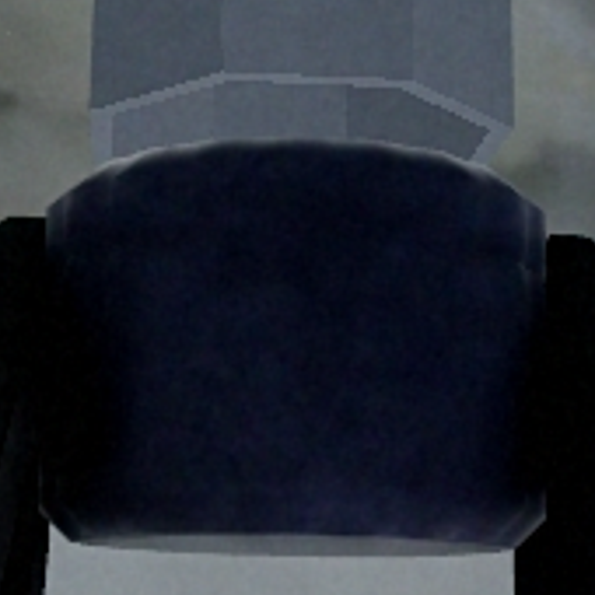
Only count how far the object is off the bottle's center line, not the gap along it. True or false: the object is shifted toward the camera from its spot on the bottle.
False
